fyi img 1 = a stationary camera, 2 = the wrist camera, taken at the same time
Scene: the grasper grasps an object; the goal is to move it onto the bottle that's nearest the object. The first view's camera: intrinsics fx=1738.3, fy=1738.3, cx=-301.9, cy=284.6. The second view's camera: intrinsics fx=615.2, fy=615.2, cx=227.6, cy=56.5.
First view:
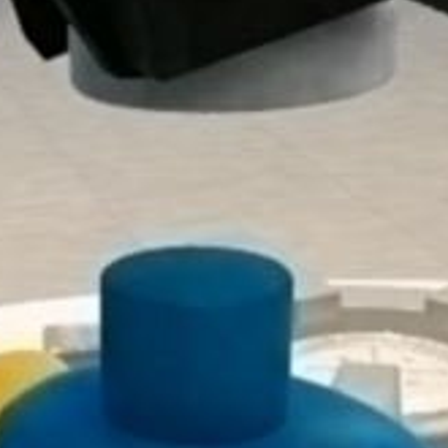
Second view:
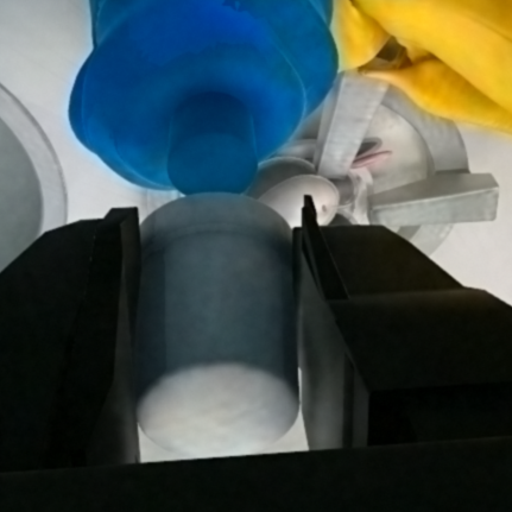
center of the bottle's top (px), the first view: [195, 272]
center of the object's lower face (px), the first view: [229, 78]
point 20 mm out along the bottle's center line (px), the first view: [196, 32]
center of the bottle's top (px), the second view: [212, 169]
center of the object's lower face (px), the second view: [213, 254]
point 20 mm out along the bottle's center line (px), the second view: [214, 262]
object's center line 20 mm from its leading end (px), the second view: [217, 382]
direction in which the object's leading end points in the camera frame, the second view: [-0.04, -0.48, 0.88]
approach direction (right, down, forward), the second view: [-0.04, -0.49, 0.87]
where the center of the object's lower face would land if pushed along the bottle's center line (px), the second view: [211, 182]
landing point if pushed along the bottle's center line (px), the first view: [227, 269]

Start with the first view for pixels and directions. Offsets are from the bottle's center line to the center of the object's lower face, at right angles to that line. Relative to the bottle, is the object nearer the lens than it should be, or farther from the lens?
Farther

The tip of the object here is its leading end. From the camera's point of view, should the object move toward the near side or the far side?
Toward the near side.

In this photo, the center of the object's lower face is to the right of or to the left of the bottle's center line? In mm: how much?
right, 3 mm

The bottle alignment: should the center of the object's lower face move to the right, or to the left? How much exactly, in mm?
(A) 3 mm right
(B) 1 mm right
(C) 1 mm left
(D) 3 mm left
D

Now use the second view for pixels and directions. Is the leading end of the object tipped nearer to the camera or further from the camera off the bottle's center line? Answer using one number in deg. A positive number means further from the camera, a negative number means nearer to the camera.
1
